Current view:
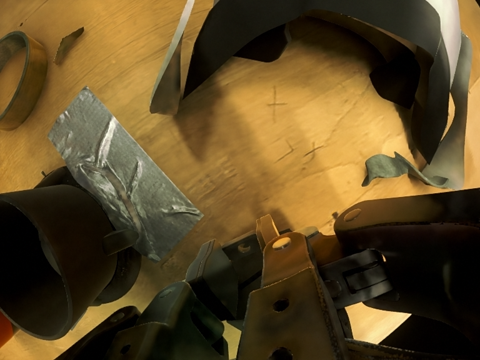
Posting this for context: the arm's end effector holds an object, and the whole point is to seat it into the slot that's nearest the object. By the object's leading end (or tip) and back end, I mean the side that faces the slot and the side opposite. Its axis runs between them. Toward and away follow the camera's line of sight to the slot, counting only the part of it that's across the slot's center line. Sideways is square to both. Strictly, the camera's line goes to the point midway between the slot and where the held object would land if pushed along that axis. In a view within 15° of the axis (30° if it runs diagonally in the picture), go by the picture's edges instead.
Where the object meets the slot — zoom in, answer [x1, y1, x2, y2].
[200, 220, 300, 320]
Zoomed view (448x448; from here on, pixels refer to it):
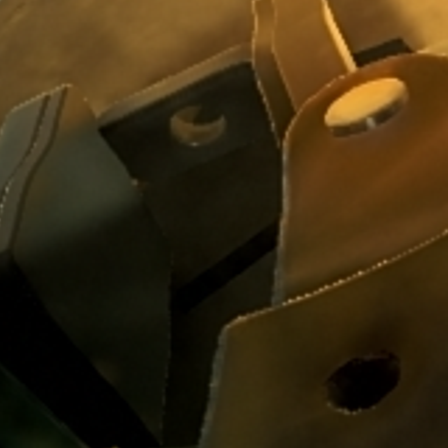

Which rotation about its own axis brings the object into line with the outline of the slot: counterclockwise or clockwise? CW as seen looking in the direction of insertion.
counterclockwise

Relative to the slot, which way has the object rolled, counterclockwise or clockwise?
clockwise

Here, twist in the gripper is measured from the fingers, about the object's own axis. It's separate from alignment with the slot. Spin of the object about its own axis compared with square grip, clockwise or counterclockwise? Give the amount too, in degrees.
13 degrees clockwise

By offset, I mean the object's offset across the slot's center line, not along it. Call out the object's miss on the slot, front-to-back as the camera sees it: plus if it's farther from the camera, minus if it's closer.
+3.8 mm

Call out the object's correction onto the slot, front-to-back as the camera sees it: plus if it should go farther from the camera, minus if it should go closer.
-3.8 mm

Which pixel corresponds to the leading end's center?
(227, 144)

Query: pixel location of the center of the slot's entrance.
(269, 238)

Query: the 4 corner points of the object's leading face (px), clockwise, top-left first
(145, 170), (317, 94), (317, 115), (142, 190)

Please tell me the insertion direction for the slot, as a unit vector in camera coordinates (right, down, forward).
[0.58, 0.72, 0.37]

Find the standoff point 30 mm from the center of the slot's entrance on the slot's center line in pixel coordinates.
(88, 62)

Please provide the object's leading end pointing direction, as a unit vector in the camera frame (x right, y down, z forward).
[0.59, 0.73, 0.34]

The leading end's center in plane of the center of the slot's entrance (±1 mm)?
no

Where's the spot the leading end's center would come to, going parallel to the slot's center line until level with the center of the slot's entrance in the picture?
(278, 196)
